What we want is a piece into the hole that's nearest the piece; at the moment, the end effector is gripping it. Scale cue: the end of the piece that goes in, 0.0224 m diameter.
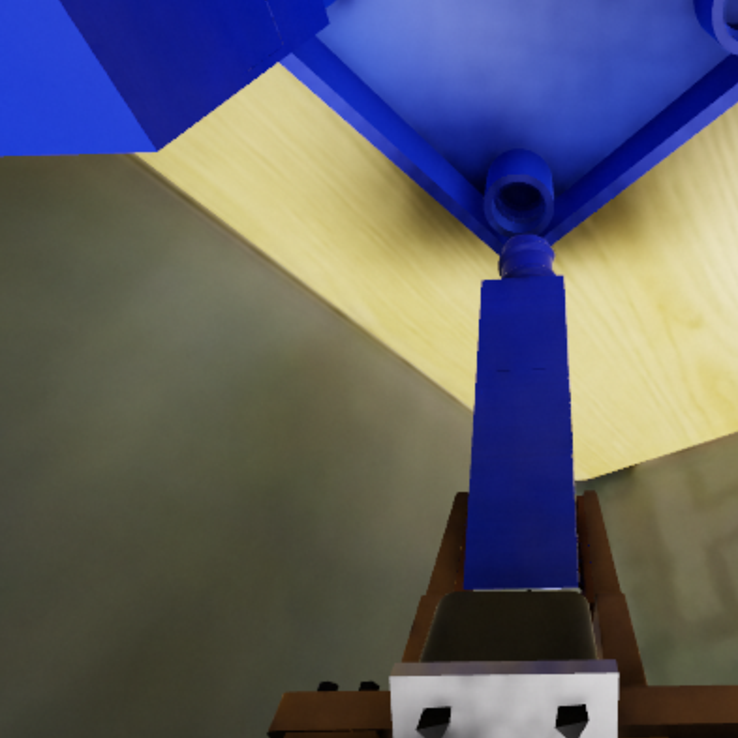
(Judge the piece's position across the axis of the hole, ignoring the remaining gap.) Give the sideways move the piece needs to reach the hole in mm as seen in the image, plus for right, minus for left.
-4.1 mm
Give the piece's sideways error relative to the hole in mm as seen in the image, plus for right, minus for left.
+4.1 mm
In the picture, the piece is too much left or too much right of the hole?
Too much right
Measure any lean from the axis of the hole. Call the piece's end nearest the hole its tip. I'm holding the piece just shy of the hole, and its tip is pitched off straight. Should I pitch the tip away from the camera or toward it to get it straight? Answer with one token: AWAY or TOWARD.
AWAY
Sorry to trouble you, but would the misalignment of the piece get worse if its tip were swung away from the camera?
No
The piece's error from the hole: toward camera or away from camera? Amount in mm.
Away from camera, 2.5 mm.
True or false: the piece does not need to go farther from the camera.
True
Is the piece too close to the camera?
No.
